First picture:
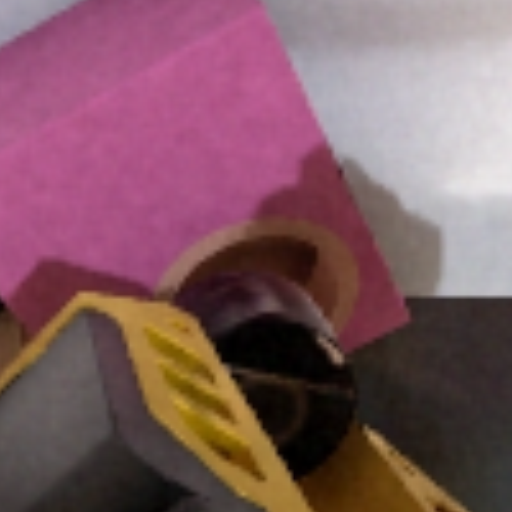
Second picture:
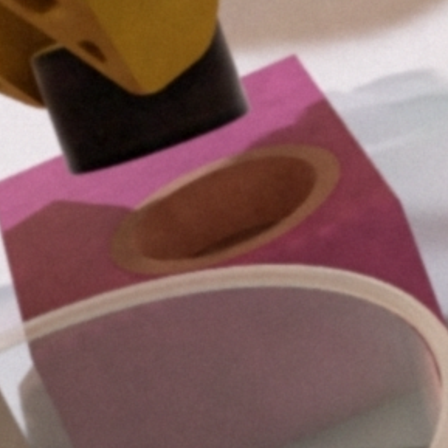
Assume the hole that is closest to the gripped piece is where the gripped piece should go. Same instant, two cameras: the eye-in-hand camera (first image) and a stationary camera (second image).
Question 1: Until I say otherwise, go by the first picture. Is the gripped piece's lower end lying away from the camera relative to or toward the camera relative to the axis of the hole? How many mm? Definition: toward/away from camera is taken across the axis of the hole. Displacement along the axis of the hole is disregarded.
toward, 3.9 mm

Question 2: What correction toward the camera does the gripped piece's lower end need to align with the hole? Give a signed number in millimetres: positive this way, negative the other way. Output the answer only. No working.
-3.9

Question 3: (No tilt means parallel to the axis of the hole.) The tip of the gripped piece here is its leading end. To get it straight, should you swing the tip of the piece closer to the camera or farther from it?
closer

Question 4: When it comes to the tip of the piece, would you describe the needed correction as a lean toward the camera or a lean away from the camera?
Toward

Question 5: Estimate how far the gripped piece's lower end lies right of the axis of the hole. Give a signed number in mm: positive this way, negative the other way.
-5.8

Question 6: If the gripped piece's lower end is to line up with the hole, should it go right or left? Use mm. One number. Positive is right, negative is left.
5.8

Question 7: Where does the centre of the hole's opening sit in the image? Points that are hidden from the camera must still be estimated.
(255, 305)

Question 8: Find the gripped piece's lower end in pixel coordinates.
(238, 351)

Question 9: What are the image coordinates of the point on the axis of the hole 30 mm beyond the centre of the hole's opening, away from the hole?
(306, 426)

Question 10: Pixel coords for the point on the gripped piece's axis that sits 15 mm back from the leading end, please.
(257, 395)

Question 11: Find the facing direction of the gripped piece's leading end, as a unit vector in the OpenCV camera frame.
[-0.13, -0.38, 0.91]

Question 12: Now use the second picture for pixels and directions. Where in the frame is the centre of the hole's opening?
(223, 207)

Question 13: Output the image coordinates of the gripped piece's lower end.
(160, 142)

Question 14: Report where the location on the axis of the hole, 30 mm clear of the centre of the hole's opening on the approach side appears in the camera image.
(155, 41)

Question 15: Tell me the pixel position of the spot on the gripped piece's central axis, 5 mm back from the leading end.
(149, 112)

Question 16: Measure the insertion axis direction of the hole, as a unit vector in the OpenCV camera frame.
[0.36, 0.82, 0.45]

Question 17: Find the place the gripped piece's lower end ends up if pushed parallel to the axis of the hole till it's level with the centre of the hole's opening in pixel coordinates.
(188, 209)

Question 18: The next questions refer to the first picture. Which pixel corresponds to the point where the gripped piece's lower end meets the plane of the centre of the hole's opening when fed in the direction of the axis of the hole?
(219, 303)

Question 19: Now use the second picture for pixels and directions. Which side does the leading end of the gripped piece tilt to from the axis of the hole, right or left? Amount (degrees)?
left, 3 degrees
